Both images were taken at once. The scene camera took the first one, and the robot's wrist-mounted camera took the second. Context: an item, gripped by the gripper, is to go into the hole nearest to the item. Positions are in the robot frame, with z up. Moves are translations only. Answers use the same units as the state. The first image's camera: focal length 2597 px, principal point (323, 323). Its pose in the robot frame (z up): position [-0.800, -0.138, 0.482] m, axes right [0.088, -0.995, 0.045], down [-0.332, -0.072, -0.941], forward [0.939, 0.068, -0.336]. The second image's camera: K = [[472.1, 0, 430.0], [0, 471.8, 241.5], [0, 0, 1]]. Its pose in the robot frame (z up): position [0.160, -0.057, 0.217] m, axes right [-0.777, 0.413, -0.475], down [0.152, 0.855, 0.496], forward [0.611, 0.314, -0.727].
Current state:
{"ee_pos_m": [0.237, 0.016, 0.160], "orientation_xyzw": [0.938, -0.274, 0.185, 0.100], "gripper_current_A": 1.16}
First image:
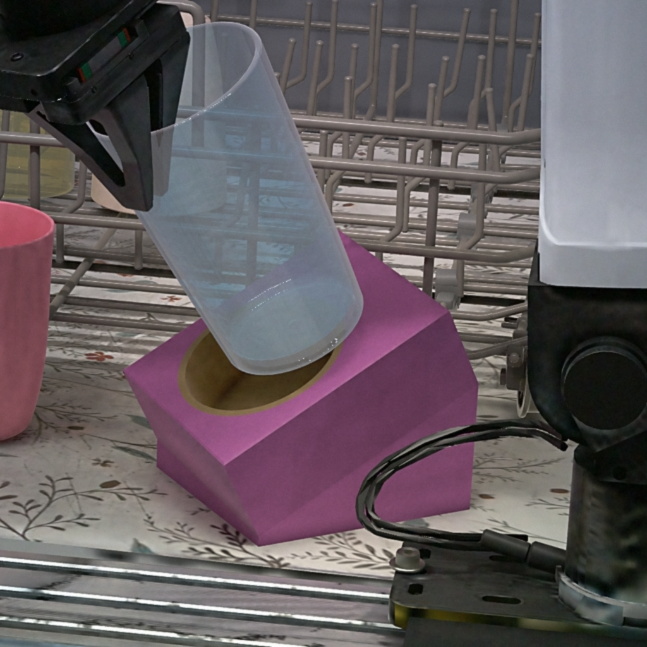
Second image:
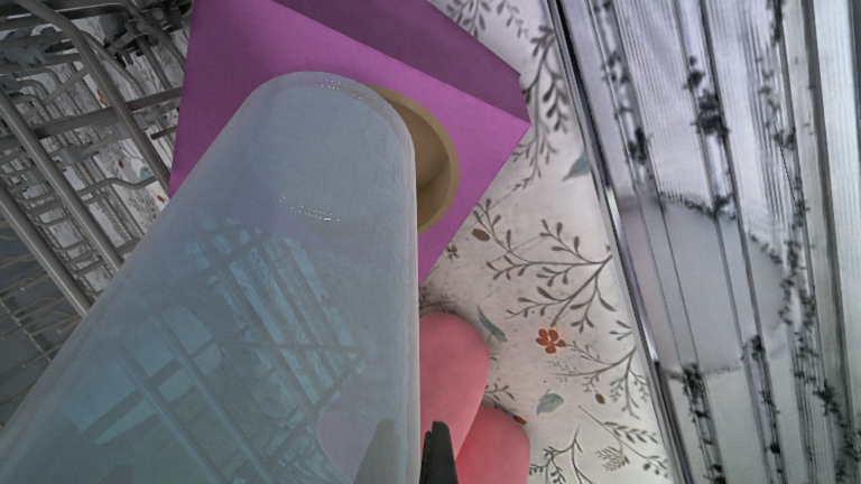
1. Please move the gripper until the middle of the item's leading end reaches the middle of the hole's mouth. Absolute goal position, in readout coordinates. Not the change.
[0.240, 0.032, 0.145]
